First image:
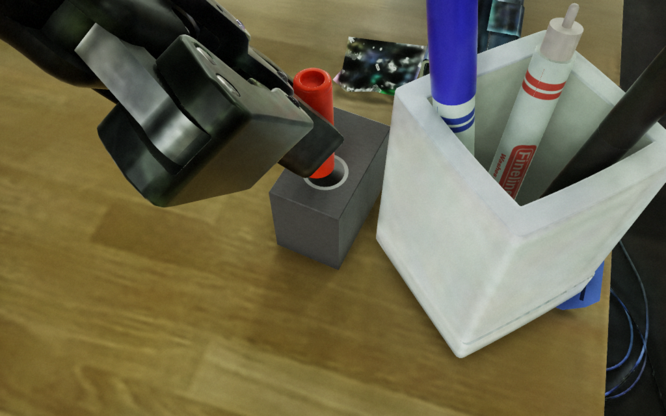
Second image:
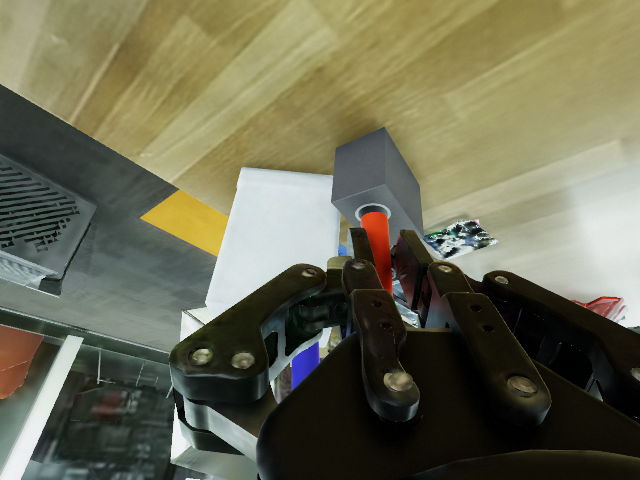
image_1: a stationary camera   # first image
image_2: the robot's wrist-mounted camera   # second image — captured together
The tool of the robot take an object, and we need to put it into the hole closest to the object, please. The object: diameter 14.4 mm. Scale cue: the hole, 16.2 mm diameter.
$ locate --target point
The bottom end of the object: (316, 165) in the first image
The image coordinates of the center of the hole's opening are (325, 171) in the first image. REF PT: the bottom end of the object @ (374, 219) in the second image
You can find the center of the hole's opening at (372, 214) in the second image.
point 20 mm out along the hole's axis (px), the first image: (324, 139)
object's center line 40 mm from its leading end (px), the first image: (312, 89)
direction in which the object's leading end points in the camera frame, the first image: [0.01, 0.61, 0.79]
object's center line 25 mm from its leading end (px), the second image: (376, 261)
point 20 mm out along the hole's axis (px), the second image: (372, 245)
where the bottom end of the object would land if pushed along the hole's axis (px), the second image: (374, 210)
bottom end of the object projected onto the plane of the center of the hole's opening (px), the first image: (317, 174)
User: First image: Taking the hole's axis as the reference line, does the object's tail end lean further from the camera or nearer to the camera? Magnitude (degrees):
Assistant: further, 3.0°
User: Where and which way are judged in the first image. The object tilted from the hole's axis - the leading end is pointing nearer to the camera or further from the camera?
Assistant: nearer
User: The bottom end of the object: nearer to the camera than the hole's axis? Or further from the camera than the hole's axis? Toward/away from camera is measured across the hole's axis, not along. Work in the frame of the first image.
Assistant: nearer
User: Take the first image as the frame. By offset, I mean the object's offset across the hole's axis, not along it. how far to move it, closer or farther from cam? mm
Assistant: farther, 2 mm
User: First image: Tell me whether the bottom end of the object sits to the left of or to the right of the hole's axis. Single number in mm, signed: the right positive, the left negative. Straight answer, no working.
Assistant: -3
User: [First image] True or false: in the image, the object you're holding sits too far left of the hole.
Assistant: True
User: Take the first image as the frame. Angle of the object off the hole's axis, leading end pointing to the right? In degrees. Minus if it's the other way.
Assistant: 0.4
